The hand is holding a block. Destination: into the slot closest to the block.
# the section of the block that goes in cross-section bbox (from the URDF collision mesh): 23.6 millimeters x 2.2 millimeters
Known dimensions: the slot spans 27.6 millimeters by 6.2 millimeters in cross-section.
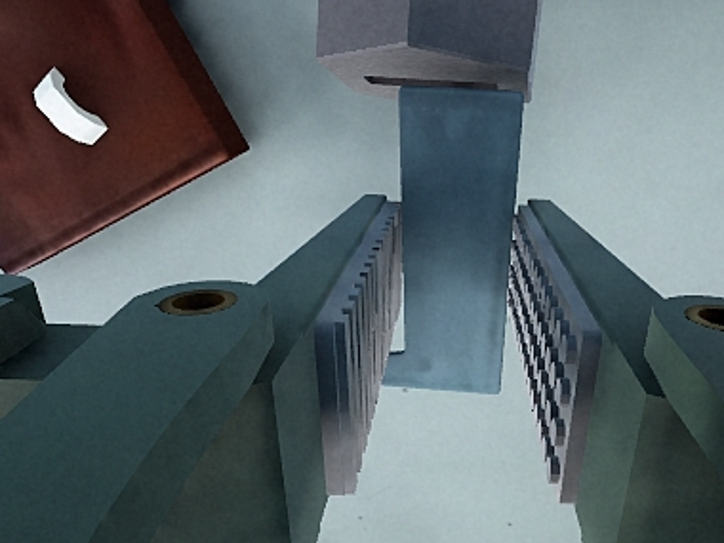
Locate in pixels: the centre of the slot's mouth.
[431, 83]
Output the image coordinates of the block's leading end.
[461, 86]
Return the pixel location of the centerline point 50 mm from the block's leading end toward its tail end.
[444, 333]
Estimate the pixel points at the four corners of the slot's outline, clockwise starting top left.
[361, 75], [497, 83], [499, 91], [370, 84]
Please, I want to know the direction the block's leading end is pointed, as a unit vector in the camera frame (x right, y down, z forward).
[0.06, -0.86, -0.50]
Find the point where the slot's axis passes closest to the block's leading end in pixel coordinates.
[429, 102]
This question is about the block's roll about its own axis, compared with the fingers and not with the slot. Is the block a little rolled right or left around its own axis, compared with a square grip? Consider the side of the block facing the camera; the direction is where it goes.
left
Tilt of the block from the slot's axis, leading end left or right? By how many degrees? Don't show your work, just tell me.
left, 2 degrees
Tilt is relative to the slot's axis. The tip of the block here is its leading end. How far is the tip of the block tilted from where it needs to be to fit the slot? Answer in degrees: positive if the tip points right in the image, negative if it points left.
-2°
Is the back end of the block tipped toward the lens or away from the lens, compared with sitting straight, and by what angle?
Away from the lens, 18°
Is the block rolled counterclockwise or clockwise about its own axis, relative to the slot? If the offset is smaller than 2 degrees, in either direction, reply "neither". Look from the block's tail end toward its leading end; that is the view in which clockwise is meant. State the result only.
clockwise
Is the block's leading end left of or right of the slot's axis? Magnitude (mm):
right, 5.9 mm
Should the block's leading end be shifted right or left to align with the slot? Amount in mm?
left, 5.9 mm
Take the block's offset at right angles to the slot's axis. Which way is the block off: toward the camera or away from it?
Toward the camera, 15.2 mm.
